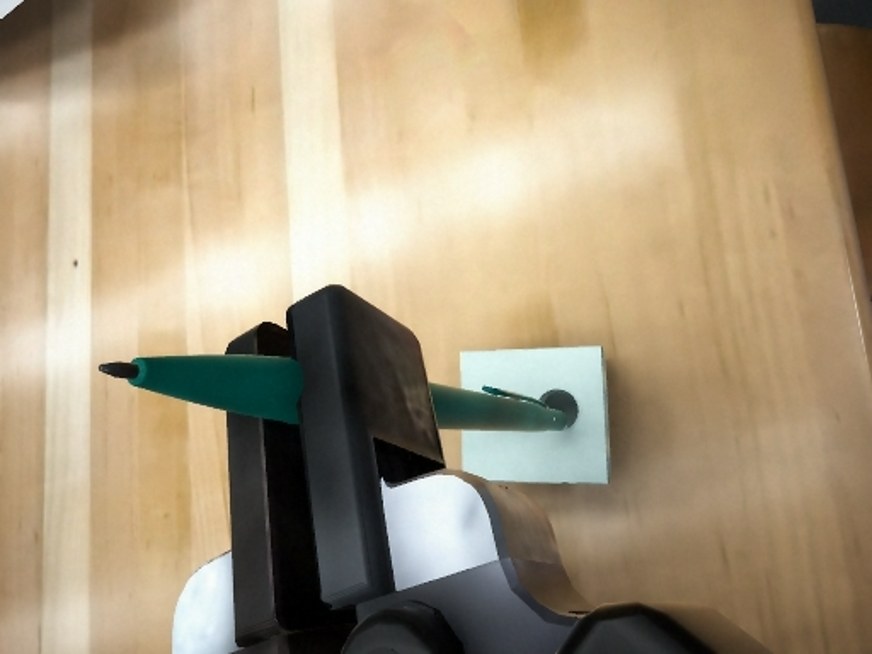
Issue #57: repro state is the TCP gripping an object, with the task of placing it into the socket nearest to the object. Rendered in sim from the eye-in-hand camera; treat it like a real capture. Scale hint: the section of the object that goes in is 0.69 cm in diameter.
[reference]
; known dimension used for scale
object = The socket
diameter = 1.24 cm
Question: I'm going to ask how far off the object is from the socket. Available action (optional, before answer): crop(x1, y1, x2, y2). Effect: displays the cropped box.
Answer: crop(490, 340, 670, 520)
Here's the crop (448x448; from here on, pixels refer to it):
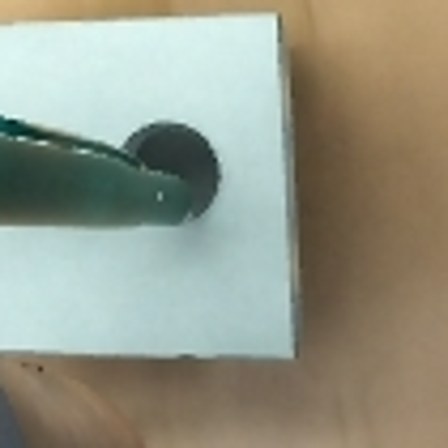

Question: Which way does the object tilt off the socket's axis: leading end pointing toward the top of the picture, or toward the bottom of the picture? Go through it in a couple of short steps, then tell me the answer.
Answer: Leading end at (168, 200)
30 mm back along its center line: (88, 190)
If it were straight, that would be at (137, 204)
The difference has a component of 14.5 px toward the top of the picture
At about 10.15 px/mm, that's 14.5 / 10.15 = 1.4 mm
Its rear end leans asin(1.4 / 30) = 3° that way, so its leading end points toward the bottom of the picture
Final answer: Down

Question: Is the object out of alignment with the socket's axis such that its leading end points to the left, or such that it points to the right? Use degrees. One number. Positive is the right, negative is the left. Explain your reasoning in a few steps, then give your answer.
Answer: Leading end at (168, 200)
30 mm back along its center line: (88, 190)
If it were straight, that would be at (137, 204)
The difference has a component of 49.2 px to the left
At about 10.07 px/mm, that's 49.2 / 10.07 = 4.9 mm
Its rear end leans asin(4.9 / 30) = 9° that way, so its leading end points to the right
Final answer: 9

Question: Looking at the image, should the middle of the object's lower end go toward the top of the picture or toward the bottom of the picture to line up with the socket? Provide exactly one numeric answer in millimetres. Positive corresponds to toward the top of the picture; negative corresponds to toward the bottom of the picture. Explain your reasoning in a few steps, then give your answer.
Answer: Leading end at (168, 200), socket at (167, 173)
Gap along the axis ≈ 1.8 mm
Pushed straight in, it lands at (169, 200)
Its miss has a component of 26.6 px toward the bottom of the picture
Scale that way ≈ 8.52 px/mm
Offset = 26.6 / 8.52 = 3.1 mm
Final answer: 3.1

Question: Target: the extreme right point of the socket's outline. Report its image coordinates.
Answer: (220, 173)

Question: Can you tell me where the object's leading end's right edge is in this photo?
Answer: (193, 200)

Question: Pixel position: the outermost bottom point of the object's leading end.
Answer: (168, 226)

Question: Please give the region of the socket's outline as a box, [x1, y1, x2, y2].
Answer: [114, 121, 220, 226]

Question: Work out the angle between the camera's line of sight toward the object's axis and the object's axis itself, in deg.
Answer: 15

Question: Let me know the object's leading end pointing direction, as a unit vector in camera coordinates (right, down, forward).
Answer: [0.44, 0.17, 0.88]
